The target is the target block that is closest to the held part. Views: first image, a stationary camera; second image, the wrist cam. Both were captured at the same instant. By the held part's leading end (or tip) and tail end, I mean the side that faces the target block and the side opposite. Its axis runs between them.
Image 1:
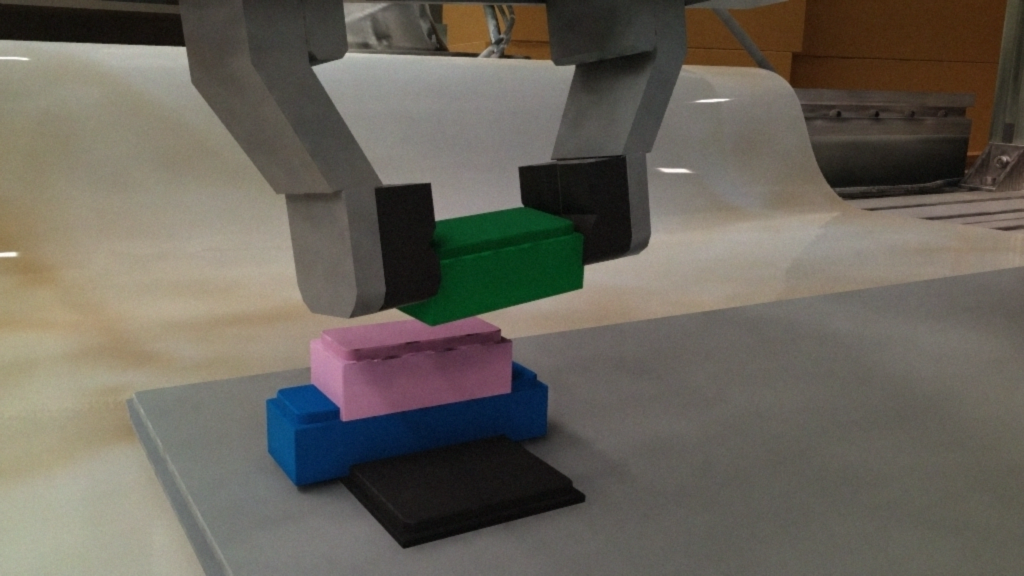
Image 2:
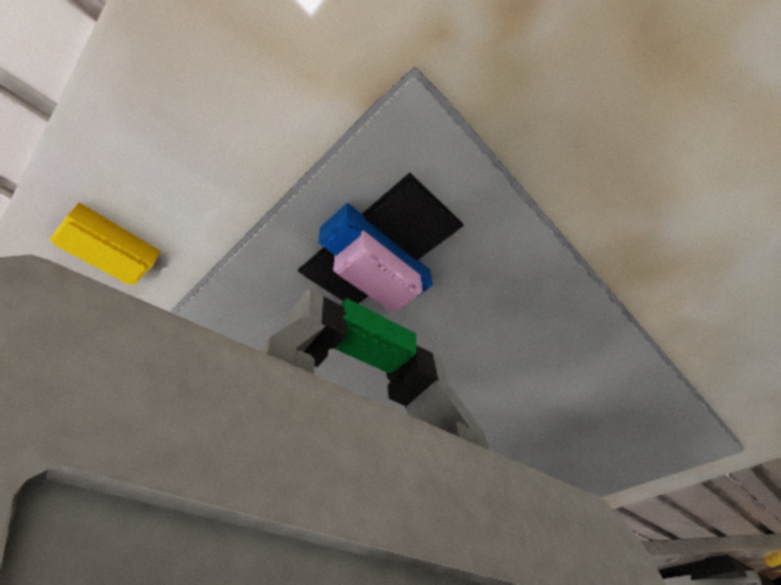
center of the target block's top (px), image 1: (412, 329)
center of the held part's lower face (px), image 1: (481, 292)
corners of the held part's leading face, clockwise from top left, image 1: (374, 297), (522, 265), (583, 288), (431, 326)
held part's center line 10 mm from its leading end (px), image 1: (483, 234)
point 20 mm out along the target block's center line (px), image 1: (412, 217)
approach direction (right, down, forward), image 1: [-0.02, 0.97, 0.22]
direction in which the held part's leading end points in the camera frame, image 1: [-0.04, 0.95, 0.32]
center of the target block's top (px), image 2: (379, 285)
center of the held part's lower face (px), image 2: (370, 326)
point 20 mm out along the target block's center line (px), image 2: (381, 325)
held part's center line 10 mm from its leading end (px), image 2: (368, 348)
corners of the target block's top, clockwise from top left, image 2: (336, 274), (363, 253), (419, 295), (393, 313)
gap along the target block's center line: 9 mm
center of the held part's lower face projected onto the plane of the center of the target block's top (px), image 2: (370, 310)
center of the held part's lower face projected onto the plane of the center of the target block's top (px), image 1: (481, 342)
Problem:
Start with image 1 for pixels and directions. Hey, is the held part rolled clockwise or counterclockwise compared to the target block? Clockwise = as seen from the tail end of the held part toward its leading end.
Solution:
counterclockwise
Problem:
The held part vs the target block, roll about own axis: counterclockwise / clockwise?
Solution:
counterclockwise
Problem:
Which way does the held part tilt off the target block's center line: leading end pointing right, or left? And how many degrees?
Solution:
left, 0.5°
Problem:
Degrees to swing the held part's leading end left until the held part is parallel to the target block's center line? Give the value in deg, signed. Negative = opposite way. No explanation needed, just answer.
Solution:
-0.5
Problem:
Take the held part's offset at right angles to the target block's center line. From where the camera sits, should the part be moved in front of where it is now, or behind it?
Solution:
behind
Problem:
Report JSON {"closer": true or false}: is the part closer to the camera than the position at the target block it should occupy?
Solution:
{"closer": true}
